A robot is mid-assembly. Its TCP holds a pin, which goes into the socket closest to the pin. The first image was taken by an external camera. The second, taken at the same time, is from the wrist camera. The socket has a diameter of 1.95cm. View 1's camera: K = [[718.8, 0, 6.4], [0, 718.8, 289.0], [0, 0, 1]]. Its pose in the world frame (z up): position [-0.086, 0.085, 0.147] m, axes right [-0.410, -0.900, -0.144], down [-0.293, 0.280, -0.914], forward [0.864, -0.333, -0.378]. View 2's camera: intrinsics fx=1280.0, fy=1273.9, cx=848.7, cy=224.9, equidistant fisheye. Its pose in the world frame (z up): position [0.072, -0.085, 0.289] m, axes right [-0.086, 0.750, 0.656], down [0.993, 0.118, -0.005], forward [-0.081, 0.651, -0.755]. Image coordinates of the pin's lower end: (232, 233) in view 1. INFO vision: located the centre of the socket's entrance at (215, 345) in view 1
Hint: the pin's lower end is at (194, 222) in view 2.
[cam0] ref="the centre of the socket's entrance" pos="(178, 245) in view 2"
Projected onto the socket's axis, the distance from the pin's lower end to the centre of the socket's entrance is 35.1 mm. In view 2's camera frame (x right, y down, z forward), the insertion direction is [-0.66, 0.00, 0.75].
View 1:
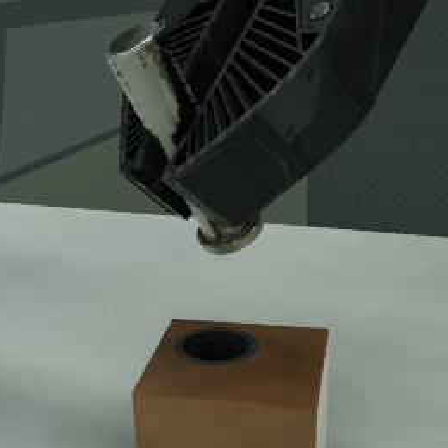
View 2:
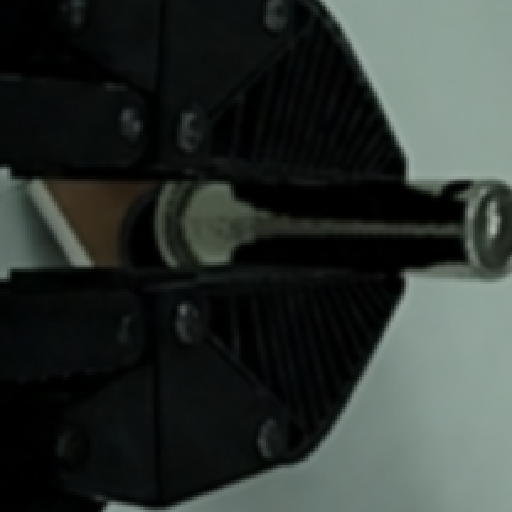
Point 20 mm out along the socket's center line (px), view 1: (213, 283)
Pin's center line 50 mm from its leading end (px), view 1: (155, 86)
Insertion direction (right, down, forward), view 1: [0.14, 0.91, 0.38]
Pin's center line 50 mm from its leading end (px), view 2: (421, 228)
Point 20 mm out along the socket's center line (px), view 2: (199, 246)
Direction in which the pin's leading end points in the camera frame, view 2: [-0.93, -0.02, 0.36]
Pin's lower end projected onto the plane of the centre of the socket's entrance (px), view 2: (158, 223)
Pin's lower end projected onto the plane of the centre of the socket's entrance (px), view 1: (235, 344)

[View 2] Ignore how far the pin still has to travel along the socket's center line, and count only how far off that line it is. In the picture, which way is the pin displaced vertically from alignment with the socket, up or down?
Up

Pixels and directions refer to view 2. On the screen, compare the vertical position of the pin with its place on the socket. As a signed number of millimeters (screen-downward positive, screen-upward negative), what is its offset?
-4.0 mm

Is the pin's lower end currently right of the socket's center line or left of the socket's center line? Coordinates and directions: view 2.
Left

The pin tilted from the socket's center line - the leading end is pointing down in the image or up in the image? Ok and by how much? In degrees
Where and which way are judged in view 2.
Up, 1.2°

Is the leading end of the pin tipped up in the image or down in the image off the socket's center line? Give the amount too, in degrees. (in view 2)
Up, 1.2°

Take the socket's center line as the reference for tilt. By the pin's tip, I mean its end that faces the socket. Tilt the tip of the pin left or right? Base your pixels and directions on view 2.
Right

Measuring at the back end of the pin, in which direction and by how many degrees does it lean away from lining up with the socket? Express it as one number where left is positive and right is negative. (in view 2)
-27.8°

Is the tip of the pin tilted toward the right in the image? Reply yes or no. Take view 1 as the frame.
yes

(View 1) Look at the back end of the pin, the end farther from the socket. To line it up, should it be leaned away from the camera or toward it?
Away

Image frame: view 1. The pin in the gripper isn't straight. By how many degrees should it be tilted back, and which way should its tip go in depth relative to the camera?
19.9°, tip toward the camera
